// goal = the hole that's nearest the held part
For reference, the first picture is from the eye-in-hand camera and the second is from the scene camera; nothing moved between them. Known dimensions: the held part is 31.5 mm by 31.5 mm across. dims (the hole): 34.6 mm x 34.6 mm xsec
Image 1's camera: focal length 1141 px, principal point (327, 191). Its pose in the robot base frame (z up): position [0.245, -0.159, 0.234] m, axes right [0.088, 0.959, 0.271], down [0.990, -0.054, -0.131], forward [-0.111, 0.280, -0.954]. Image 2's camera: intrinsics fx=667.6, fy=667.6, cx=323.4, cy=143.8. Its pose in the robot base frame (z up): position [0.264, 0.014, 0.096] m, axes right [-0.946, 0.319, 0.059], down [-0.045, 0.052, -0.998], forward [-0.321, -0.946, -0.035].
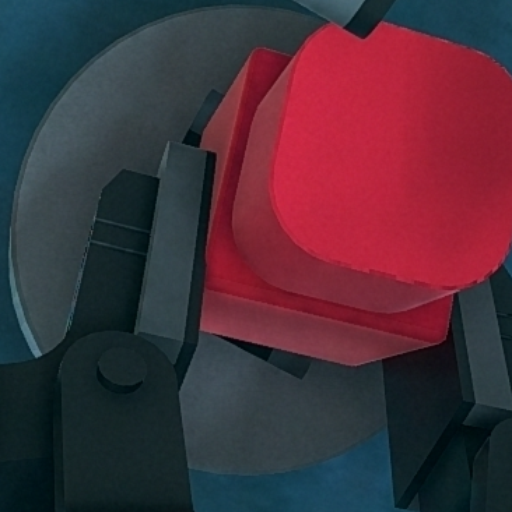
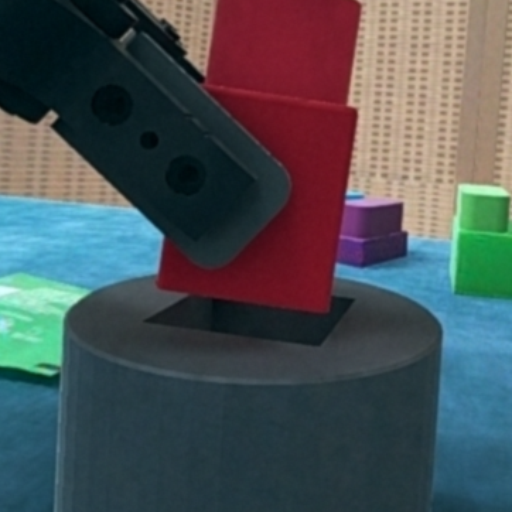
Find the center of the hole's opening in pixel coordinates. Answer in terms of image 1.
(256, 233)

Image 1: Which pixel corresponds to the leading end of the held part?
(281, 245)

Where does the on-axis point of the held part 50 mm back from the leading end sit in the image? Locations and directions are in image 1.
(382, 167)

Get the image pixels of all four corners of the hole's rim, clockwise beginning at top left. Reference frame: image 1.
(211, 87), (394, 191), (302, 380), (107, 279)

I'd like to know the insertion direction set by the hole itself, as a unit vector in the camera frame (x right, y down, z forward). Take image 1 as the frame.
[-0.27, 0.13, 0.95]

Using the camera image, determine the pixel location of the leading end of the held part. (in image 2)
(250, 282)

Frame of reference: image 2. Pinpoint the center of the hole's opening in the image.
(258, 309)

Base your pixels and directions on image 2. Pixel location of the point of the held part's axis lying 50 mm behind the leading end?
(286, 37)

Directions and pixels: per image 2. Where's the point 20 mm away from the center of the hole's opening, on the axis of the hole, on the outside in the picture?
(264, 213)

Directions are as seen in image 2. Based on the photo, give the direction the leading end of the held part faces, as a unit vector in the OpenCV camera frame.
[-0.15, 0.99, 0.01]

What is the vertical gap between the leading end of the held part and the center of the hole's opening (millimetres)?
6.2 mm

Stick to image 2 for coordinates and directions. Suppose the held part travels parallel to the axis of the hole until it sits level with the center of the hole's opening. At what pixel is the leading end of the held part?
(248, 312)

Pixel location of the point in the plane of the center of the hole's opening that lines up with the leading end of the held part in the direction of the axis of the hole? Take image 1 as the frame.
(272, 248)

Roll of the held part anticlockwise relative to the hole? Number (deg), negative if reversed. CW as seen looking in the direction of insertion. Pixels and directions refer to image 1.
14

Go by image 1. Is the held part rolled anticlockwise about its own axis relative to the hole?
Yes

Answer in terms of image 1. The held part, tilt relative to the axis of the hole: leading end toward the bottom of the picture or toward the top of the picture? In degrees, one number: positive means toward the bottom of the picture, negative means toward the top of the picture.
5

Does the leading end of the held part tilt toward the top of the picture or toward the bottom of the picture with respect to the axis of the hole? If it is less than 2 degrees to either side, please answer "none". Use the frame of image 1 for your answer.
Down

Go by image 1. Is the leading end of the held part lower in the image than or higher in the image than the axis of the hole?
Lower

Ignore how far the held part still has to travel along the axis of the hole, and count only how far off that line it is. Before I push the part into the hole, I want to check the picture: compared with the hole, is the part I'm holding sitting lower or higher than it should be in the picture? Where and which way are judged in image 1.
lower
